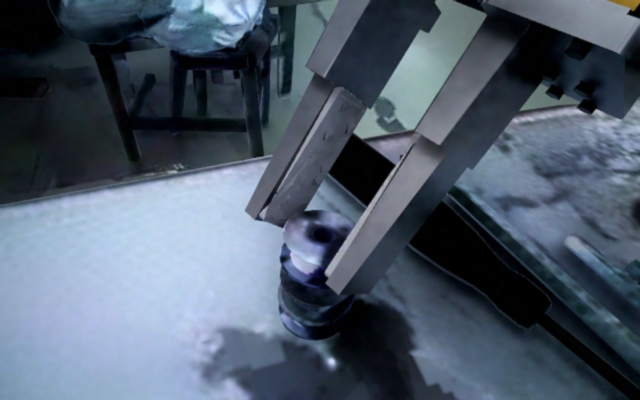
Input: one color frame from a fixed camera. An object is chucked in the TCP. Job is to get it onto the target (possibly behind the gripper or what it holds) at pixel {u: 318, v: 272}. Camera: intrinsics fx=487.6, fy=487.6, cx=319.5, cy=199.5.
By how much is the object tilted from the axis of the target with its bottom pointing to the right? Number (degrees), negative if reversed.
-8
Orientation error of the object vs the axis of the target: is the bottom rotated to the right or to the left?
Left
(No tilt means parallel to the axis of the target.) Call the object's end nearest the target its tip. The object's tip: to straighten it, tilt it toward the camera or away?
Away, by 9°.
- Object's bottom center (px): (318, 259)
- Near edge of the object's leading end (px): (318, 289)
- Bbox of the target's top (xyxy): [280, 242, 358, 306]
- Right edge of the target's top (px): (358, 274)
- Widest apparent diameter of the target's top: 78 px
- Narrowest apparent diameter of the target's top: 64 px
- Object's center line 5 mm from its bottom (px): (321, 246)
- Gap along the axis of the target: 5.4 mm
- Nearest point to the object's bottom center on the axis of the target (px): (319, 261)
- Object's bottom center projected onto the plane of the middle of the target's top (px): (318, 271)
